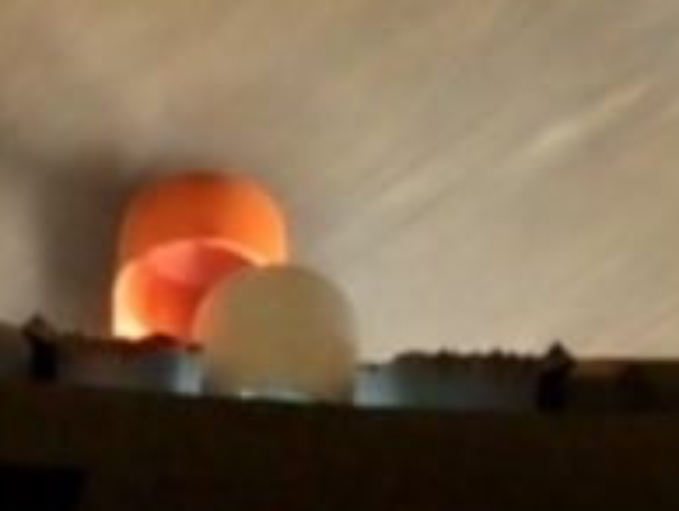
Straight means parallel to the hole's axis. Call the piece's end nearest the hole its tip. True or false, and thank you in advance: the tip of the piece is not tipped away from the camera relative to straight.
False
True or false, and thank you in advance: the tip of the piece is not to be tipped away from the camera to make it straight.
True
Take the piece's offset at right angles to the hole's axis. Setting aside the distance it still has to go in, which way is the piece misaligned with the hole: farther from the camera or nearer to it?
Nearer
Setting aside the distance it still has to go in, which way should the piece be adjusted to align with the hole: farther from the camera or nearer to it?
Farther
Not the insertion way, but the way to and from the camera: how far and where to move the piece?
8 mm farther from the camera
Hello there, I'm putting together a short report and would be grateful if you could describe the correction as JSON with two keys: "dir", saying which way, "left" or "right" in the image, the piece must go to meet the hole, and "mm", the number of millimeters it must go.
{"dir": "left", "mm": 8}
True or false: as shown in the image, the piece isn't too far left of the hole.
True
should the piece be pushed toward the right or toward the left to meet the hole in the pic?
toward the left
